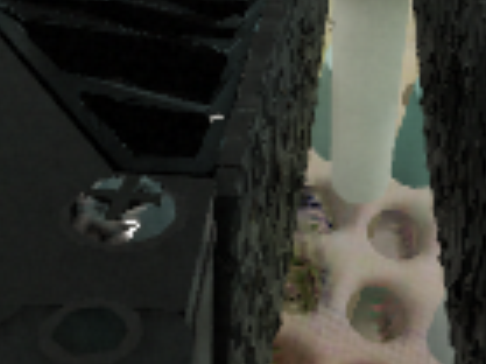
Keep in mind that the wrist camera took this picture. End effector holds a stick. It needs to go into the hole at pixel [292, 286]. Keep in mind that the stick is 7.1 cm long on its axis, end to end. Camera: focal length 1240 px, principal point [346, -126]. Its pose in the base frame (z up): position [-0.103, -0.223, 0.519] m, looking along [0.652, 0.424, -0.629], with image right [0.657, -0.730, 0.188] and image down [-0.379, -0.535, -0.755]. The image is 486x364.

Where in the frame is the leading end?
[359, 178]
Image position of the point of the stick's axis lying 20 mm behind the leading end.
[364, 102]
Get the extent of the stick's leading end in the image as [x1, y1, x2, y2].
[330, 151, 389, 205]
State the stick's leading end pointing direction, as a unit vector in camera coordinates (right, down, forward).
[-0.02, 0.65, 0.76]
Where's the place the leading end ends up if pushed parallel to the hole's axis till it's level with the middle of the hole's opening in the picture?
[330, 270]
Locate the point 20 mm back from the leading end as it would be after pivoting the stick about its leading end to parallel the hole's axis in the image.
[391, 80]
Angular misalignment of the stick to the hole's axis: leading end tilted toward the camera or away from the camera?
away
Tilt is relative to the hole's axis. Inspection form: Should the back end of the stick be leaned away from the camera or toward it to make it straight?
The back end should be leaned 12.1° away from the camera.
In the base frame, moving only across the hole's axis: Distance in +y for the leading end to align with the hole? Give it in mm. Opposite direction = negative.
1.8
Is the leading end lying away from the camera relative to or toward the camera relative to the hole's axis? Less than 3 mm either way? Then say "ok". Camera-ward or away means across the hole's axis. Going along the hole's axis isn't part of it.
away
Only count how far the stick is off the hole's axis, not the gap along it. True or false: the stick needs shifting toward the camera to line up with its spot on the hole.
True
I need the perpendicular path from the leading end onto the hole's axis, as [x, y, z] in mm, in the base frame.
[-5.9, 1.8, 0.0]
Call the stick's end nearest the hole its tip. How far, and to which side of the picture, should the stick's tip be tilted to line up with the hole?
6.8° to the left
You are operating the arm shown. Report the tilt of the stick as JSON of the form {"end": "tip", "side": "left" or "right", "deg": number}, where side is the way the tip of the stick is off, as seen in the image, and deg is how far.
{"end": "tip", "side": "right", "deg": 6.8}
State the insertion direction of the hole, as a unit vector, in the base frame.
[0.00, 0.00, -1.00]
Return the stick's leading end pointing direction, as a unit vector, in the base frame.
[0.24, -0.01, -0.97]
